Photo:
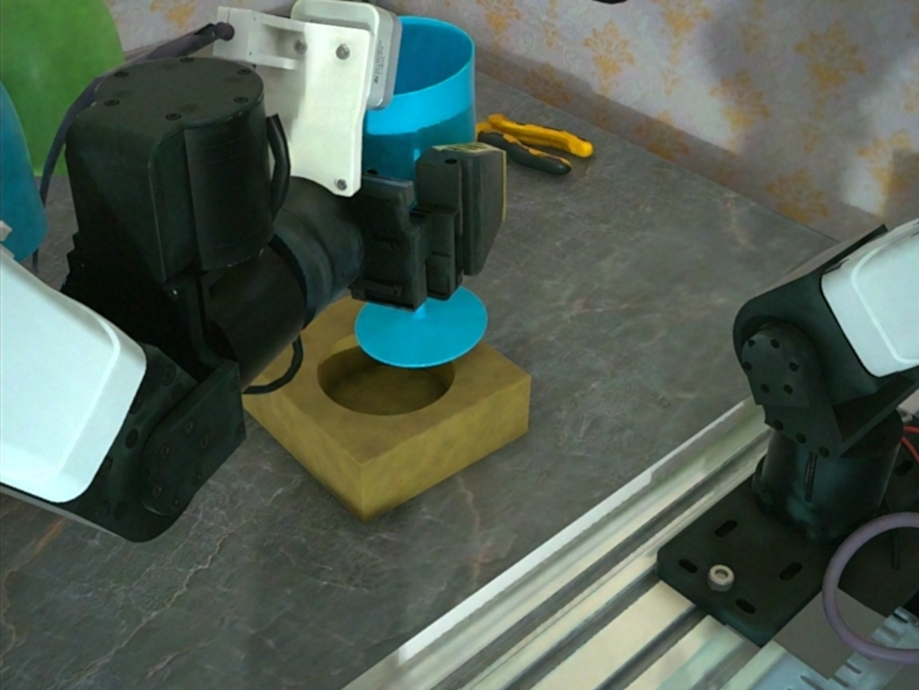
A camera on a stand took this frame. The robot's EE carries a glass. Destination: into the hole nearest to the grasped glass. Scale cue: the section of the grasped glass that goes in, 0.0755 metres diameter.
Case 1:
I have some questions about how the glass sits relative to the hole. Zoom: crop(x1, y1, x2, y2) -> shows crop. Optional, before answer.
crop(210, 80, 700, 570)
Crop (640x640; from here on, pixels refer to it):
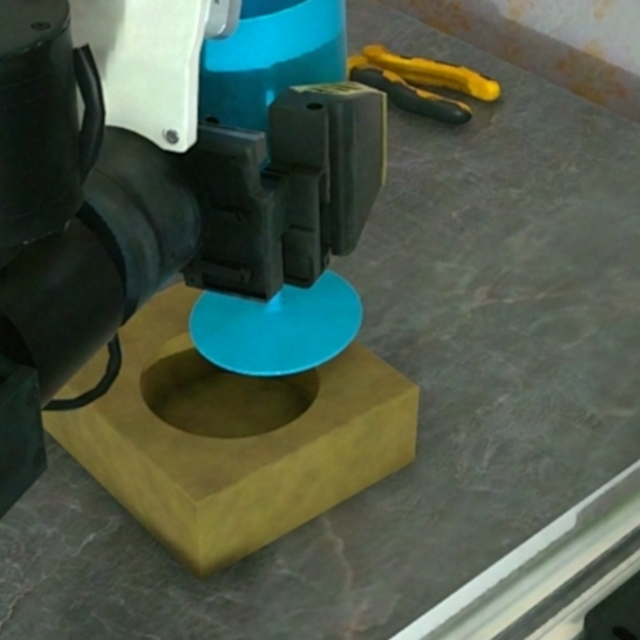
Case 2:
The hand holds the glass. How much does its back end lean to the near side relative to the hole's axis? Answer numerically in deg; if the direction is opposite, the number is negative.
2.8
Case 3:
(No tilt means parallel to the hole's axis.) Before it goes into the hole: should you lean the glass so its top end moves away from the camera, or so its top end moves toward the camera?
away
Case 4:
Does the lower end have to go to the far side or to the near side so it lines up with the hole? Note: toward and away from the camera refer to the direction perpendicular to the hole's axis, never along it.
Near side
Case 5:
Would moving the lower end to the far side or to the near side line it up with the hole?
Near side
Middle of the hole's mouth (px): (230, 378)
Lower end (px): (275, 317)
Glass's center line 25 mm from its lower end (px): (270, 272)
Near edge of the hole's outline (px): (230, 438)
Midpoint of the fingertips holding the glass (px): (261, 84)
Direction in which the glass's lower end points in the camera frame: [0.07, 0.75, 0.65]
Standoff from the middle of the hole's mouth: 18 mm
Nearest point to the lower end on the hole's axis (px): (229, 345)
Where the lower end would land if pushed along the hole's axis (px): (276, 350)
